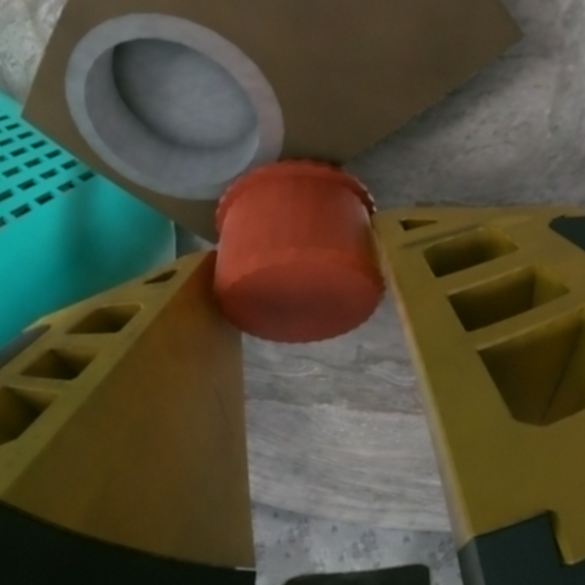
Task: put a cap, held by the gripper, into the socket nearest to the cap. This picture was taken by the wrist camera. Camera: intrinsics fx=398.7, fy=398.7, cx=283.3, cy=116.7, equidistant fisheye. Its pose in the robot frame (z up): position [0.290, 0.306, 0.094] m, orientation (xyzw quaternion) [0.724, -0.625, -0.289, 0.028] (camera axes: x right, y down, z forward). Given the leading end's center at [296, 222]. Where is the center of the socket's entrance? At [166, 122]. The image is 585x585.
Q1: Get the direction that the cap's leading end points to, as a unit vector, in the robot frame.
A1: [0.06, 0.40, -0.91]

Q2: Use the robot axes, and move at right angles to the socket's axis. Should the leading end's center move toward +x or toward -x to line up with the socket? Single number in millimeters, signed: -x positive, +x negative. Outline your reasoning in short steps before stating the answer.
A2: Move to the right ≈ -29.9 mm, along [-0.23, -0.92, -0.32]
Move away from the viewer ≈ -13.4 mm, along [-0.95, 0.28, -0.12]
x: -29.9 × -0.23 + -13.4 × -0.95 = 19.6 mm
Final answer: -19.6

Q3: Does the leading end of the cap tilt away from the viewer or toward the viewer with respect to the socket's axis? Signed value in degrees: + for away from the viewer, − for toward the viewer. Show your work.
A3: Leading end at [296, 222]
20 mm back along its center line: [300, 304]
If it were straight, that would be at [285, 310]
The difference has a component of 8.7 px toward the viewer
At about 2.63 px/mm, that's 8.7 / 2.63 = 3.3 mm
Its rear end leans asin(3.3 / 20) = 9° that way, so its leading end points away from the viewer
Final answer: +9

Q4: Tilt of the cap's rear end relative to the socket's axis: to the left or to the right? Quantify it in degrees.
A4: 5° right

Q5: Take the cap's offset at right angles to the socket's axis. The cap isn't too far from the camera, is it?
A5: Yes, it is.

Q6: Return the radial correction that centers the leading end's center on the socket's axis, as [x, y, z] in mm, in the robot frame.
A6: [19.8, 23.6, 11.3]

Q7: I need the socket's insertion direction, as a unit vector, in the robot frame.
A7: [0.20, 0.28, -0.94]
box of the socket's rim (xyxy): [84, 38, 258, 186]
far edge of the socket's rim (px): [161, 181]
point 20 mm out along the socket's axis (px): [126, 203]
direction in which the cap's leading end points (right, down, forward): [-0.01, -0.51, 0.86]
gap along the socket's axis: 4.3 mm
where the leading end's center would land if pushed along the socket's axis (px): [298, 206]
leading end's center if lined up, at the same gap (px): [158, 137]
